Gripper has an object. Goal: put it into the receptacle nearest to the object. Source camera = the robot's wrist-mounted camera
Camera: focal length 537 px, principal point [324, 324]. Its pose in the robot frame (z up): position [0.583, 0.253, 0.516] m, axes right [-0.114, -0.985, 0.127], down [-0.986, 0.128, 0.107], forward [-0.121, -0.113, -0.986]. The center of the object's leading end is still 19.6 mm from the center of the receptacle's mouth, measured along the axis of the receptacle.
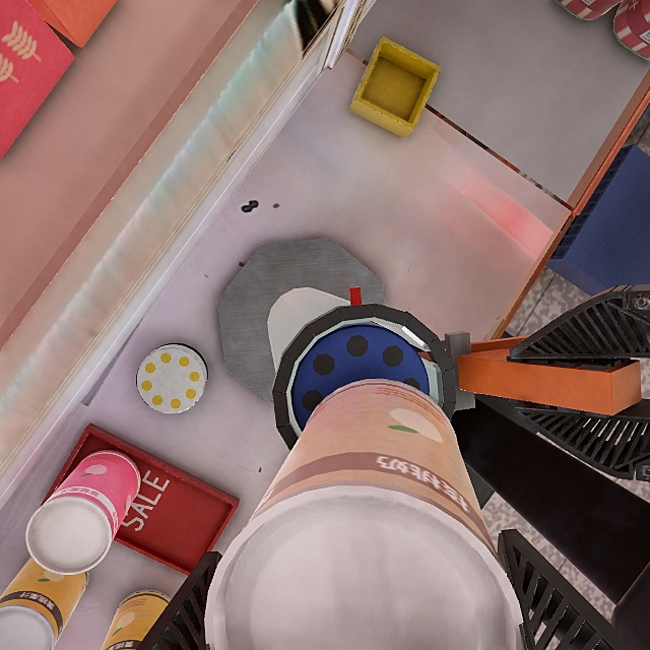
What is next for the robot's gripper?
Tilt the object's rear end 14.9° right, pivoting on its leading end. Shift the object 1 mm left and 19 mm up in the image. Then guide it straight in.

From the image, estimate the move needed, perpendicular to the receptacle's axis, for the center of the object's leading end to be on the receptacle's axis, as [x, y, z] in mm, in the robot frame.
[18.5, -1.4, 0.0]

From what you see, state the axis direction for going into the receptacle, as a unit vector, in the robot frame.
[0.00, 0.00, -1.00]

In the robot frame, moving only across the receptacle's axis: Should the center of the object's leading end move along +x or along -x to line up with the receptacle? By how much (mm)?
18 mm +x

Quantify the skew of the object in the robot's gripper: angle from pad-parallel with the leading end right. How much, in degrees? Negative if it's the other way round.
-0.1

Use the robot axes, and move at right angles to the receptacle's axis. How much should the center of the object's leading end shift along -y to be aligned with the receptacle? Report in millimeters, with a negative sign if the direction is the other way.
1

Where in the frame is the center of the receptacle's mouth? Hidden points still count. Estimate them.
[366, 397]

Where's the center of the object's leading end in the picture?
[378, 456]

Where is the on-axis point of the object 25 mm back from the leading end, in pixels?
[375, 481]

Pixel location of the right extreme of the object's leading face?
[459, 459]

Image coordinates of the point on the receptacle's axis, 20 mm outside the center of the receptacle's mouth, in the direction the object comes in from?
[377, 409]

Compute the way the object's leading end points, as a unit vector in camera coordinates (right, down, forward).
[0.13, -0.09, 0.99]

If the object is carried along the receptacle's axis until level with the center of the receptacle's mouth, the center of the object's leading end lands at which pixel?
[367, 440]
